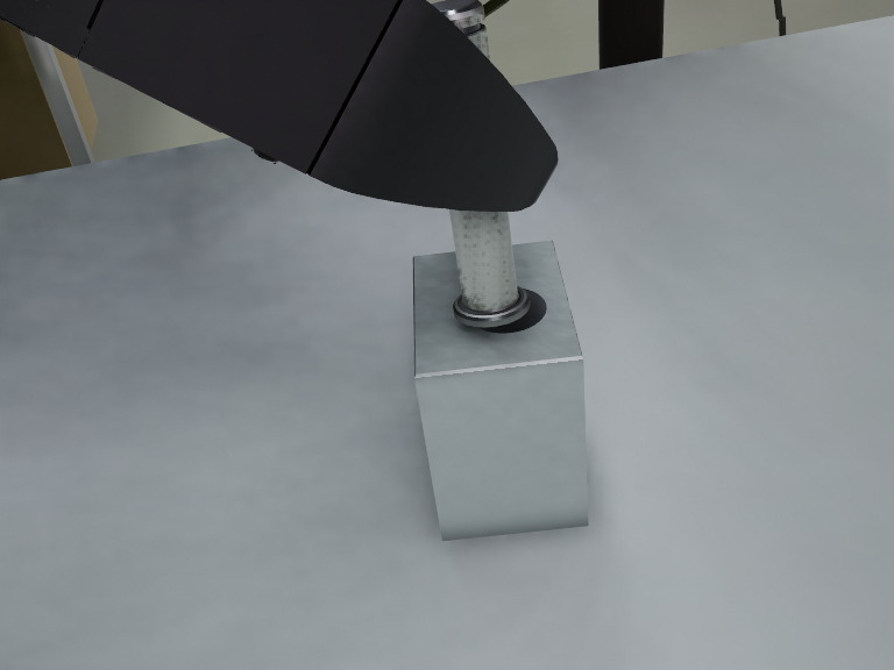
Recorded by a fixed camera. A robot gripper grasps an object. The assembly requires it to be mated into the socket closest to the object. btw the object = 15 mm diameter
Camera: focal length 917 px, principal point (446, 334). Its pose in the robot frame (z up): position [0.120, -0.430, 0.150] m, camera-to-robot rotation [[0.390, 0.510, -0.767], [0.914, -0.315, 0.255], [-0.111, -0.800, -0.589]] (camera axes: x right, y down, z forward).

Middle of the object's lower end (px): (492, 309)
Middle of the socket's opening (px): (506, 309)
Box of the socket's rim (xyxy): [466, 287, 546, 333]
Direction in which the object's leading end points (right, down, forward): [0.14, 0.86, 0.50]
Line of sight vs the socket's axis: 55°
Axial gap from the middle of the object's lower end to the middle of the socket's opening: 1.8 mm
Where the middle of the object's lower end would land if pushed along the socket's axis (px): (492, 316)
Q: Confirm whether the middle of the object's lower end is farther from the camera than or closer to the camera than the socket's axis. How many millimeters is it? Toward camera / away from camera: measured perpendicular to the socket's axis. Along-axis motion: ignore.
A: Closer, 2.0 mm
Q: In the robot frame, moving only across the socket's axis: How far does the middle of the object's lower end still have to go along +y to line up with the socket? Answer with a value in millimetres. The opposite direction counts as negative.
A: 3.4
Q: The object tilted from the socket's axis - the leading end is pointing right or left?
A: Right
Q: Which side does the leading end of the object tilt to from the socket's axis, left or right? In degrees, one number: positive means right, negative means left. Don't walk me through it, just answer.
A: 2
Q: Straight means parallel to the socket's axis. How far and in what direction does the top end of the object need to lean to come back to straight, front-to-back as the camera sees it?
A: 6° toward the camera
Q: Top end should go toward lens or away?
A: toward
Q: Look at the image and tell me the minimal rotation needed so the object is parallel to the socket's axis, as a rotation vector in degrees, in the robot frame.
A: [1, 6, 0]
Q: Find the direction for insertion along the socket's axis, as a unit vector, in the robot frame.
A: [0.00, 0.00, -1.00]
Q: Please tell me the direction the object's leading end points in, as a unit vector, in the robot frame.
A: [0.11, -0.01, -0.99]
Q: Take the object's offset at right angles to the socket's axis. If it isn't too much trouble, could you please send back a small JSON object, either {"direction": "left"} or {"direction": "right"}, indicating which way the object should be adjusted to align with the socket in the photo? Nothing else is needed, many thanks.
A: {"direction": "right"}
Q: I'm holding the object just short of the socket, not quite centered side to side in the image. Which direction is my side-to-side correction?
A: Rightward.
